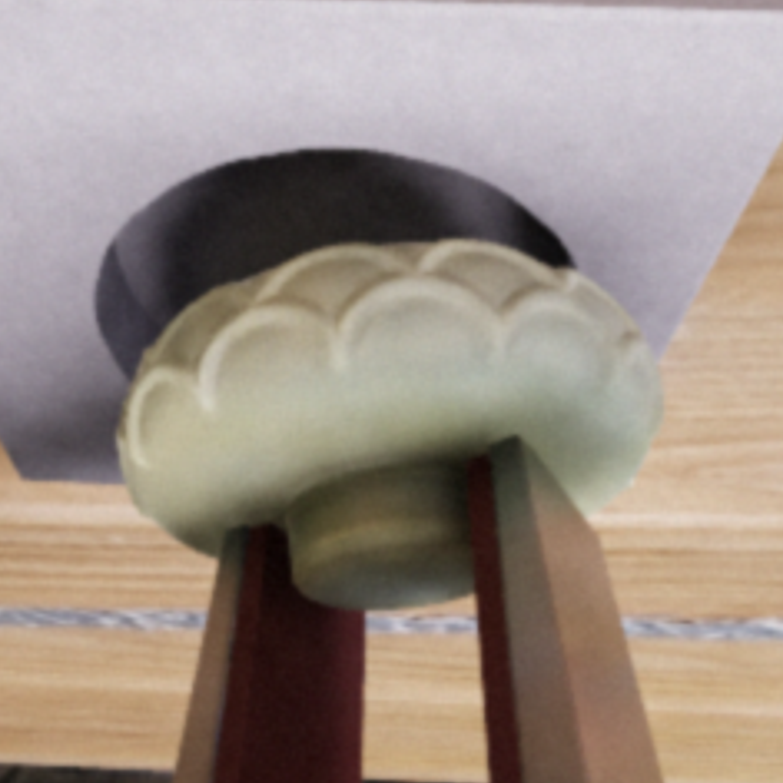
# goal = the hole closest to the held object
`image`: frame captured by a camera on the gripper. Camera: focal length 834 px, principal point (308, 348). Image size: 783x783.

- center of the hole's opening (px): (336, 339)
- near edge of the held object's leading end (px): (391, 227)
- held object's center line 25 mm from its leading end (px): (401, 566)
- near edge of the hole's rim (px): (334, 147)
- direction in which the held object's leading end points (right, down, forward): [-0.06, -0.83, 0.55]
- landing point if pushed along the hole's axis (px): (378, 332)
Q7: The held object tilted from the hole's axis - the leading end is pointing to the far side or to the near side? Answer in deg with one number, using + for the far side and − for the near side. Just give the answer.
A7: -4
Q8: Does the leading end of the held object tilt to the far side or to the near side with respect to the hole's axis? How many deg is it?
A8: near side, 4°
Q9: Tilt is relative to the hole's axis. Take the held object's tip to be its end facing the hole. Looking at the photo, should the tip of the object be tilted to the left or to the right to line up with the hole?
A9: To the right.
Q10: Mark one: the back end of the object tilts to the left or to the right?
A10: right
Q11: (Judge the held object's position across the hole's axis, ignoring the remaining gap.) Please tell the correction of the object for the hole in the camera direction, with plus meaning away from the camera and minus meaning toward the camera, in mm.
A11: +1.8 mm
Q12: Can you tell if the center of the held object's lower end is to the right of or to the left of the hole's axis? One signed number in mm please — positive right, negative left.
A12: 6.0
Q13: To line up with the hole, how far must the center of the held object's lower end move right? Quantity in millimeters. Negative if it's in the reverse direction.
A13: -6.0
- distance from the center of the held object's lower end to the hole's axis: 6.2 mm
